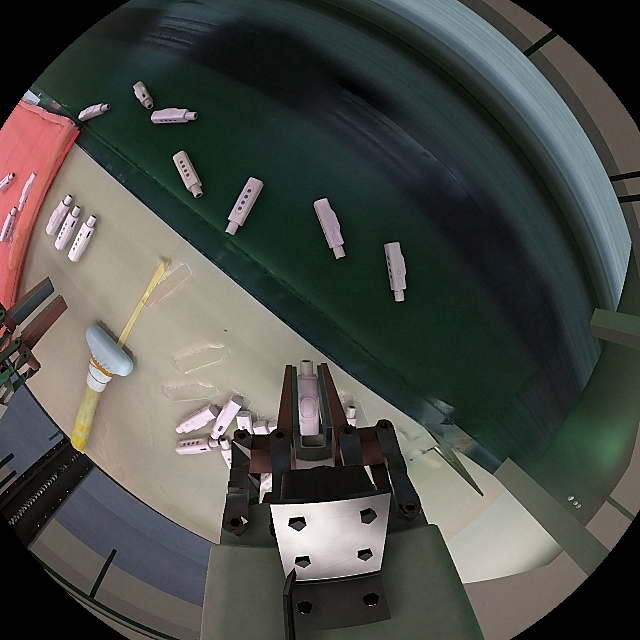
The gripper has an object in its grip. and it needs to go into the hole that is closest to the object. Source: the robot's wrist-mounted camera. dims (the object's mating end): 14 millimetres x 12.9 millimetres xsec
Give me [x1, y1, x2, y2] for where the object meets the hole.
[260, 370, 360, 470]
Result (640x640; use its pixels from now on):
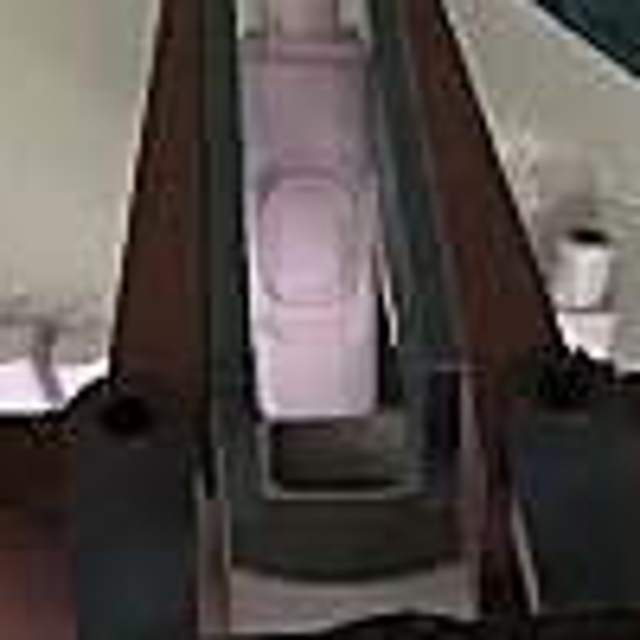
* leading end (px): (318, 394)
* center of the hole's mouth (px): (339, 451)
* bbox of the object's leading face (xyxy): [259, 366, 378, 423]
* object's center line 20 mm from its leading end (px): (310, 248)
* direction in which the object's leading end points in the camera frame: [0.03, 0.99, 0.12]
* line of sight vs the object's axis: 58°
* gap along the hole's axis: 4.7 mm
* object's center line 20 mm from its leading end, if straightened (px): (313, 251)
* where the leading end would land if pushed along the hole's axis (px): (319, 425)
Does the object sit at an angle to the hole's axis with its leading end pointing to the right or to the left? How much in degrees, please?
right, 1°
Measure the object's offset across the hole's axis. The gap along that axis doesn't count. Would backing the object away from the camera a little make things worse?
Yes
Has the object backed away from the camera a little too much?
Yes
